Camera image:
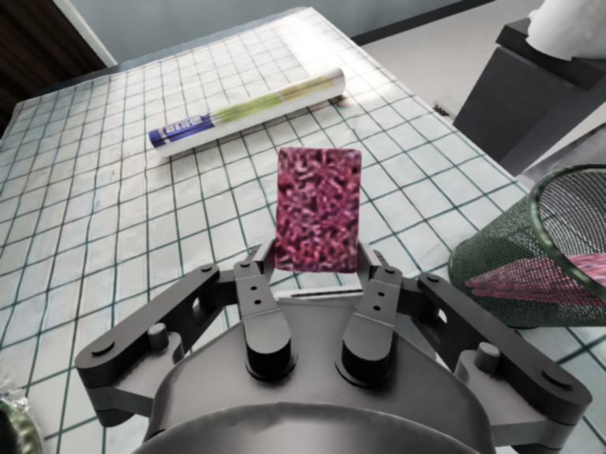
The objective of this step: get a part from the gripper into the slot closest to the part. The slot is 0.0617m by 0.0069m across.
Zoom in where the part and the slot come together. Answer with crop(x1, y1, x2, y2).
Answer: crop(190, 90, 450, 350)
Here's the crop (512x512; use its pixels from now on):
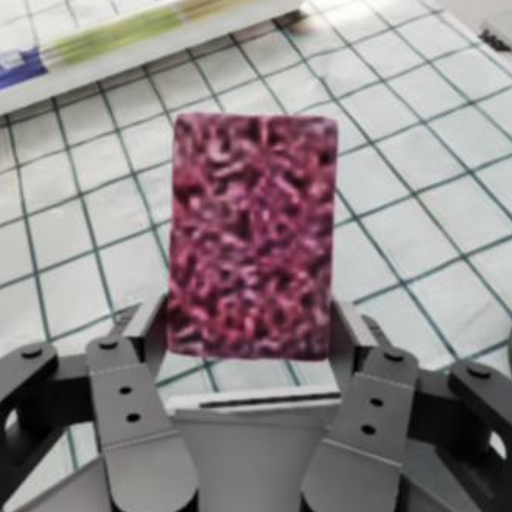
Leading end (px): (247, 359)
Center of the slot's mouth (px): (279, 399)
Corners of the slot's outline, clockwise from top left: (198, 402), (360, 390), (365, 396), (196, 409)
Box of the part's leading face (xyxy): [171, 355, 326, 363]
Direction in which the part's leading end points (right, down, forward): [-0.03, 1.00, 0.00]
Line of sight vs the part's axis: 78°
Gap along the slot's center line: 16.8 mm
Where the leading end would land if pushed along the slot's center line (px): (251, 403)
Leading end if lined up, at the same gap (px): (274, 355)
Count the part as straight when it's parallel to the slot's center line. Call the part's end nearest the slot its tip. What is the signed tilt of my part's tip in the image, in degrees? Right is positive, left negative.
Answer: -7°
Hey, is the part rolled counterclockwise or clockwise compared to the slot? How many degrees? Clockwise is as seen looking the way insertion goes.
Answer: Counterclockwise, 1°
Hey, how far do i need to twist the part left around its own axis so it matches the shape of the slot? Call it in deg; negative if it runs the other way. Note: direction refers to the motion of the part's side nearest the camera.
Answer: +1
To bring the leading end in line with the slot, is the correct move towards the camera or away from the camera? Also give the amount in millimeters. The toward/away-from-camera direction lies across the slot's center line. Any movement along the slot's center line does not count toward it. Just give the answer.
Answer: Away, 1.9 mm
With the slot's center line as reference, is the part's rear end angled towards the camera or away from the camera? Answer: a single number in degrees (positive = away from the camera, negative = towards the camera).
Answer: +1
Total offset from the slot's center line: 10.4 mm
